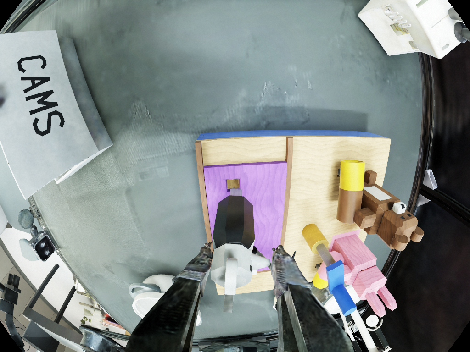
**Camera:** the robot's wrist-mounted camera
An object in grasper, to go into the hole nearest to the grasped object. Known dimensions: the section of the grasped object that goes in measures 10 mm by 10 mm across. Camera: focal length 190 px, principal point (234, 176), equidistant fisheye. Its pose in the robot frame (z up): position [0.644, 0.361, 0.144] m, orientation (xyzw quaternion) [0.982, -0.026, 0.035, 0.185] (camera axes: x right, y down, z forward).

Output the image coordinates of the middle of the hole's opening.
(233, 185)

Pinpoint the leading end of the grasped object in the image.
(236, 191)

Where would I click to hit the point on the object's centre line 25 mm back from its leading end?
(235, 210)

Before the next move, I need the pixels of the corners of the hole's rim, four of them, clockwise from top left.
(226, 179), (239, 178), (240, 191), (227, 191)

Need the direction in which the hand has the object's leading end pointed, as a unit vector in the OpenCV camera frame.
[0.04, -0.50, 0.87]

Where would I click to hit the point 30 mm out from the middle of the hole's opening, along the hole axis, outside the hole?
(236, 202)

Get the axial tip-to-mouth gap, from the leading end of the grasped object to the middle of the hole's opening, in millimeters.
4

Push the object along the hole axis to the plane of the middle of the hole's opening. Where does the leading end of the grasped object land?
(235, 189)

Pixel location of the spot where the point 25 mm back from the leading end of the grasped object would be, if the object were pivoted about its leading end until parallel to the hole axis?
(238, 206)

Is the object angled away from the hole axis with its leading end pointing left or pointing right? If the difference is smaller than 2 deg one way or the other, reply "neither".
Right

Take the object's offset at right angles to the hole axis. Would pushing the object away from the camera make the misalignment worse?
Yes

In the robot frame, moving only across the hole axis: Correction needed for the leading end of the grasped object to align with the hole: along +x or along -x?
-x

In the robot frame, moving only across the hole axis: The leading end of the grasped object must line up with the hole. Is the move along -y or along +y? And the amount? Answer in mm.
4 mm +y

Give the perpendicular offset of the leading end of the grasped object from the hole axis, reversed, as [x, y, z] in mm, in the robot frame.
[-2.0, 4.4, 0.0]

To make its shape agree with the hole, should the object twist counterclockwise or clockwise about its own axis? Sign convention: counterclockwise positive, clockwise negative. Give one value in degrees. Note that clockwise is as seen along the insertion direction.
+6

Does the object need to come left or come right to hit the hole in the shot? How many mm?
Left, 1 mm

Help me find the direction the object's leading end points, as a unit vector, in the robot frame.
[0.12, 0.14, -0.98]

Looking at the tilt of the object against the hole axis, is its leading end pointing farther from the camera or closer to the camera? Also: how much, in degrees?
7 deg closer

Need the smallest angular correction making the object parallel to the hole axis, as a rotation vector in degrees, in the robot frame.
[-8, 7, 0]

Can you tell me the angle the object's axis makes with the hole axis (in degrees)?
11
